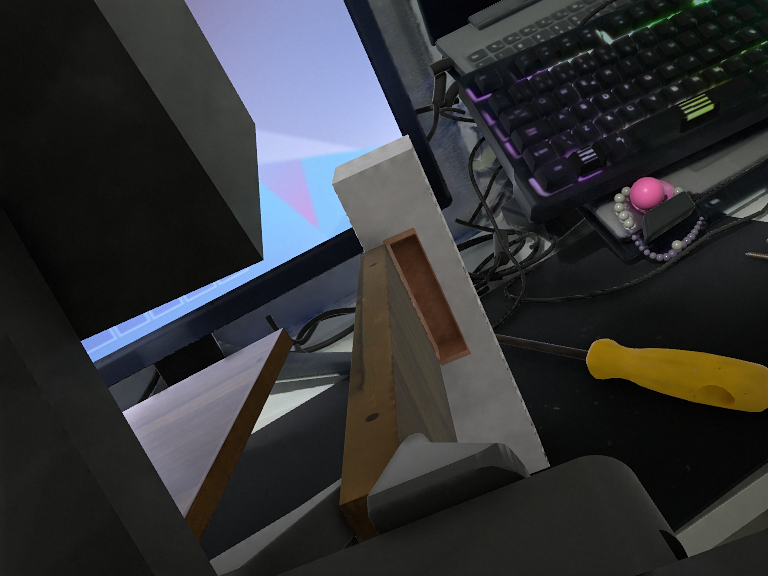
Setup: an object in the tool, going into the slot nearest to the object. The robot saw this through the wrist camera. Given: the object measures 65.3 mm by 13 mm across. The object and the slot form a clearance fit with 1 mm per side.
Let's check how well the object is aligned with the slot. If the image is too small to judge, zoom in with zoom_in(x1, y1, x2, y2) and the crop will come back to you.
zoom_in(210, 136, 650, 576)
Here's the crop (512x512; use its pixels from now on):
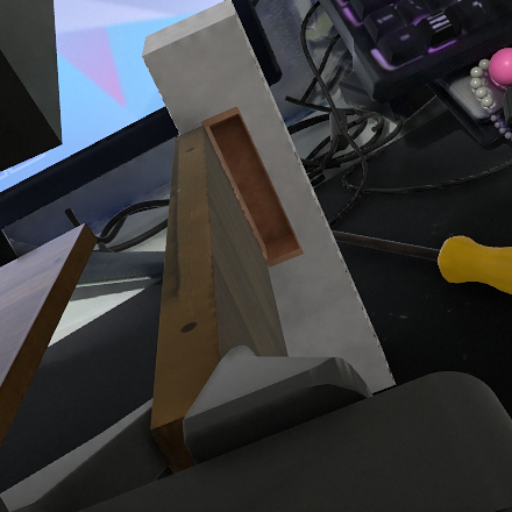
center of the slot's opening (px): (253, 189)
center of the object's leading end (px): (221, 201)
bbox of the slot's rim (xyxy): [204, 113, 299, 261]
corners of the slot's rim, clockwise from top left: (204, 127), (238, 113), (299, 248), (267, 261)
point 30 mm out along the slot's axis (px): (259, 219)
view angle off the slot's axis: 23°
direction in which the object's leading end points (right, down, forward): [-0.01, -0.28, 0.96]
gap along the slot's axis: 10 mm
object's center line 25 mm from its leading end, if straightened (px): (224, 227)
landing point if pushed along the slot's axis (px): (220, 192)

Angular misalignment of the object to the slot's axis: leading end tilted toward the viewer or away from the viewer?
away

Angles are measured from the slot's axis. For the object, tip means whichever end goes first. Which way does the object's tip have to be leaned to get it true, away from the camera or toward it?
Toward
